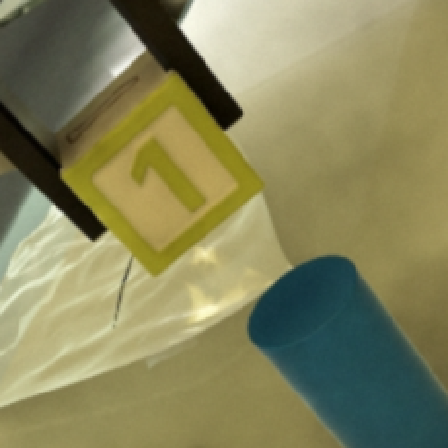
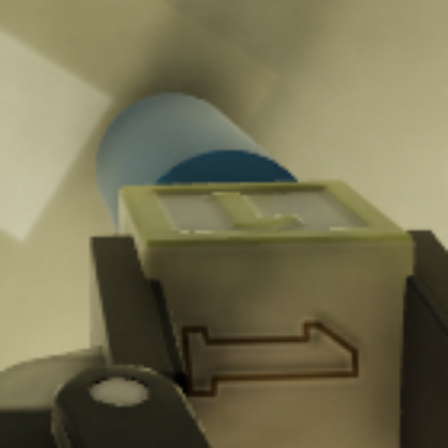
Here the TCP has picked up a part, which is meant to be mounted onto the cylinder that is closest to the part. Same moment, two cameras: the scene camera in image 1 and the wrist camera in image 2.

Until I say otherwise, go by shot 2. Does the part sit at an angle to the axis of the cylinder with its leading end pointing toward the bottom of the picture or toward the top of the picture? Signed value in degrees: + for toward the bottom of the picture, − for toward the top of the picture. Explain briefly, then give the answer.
Leading end at (232, 295)
30 mm back along its center line: (281, 367)
If it were straight, that would be at (285, 374)
The difference has a component of 7.1 px toward the top of the picture
At about 8.62 px/mm, that's 7.1 / 8.62 = 0.8 mm
Its rear end leans asin(0.8 / 30) = 2° that way, so its leading end points toward the bottom of the picture
Answer: +2
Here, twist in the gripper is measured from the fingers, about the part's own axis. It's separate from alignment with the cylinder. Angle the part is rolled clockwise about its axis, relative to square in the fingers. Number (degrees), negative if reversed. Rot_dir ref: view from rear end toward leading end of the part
-1
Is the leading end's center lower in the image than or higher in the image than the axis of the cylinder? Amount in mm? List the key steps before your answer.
Leading end at (232, 295), cylinder at (225, 242)
Gap along the axis ≈ 33.6 mm
Pushed straight on, it lands at (190, 232)
Its miss has a component of 9.9 px toward the top of the picture
Scale that way ≈ 6.31 px/mm
Offset = 9.9 / 6.31 = 1.6 mm
Answer: higher, 1.6 mm
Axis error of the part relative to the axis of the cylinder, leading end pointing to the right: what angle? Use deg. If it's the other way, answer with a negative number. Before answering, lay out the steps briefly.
Leading end at (232, 295)
30 mm back along its center line: (281, 367)
If it were straight, that would be at (285, 374)
The difference has a component of 4.7 px to the left
At about 9.08 px/mm, that's 4.7 / 9.08 = 0.5 mm
Its rear end leans asin(0.5 / 30) = 1° that way, so its leading end points to the right
Answer: +1
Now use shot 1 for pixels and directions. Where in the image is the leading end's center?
(195, 210)
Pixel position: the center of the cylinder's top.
(299, 300)
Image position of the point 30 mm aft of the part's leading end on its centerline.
(107, 107)
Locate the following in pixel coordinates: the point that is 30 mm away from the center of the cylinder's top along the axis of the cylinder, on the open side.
(226, 209)
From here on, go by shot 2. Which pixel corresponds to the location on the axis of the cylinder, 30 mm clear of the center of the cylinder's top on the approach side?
(268, 299)
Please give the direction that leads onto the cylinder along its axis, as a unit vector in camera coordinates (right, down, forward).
[-0.01, -0.24, 0.97]
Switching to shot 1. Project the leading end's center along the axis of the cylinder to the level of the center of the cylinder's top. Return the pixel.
(277, 311)
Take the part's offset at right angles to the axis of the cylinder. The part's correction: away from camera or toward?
Toward the camera.
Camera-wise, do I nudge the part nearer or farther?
nearer
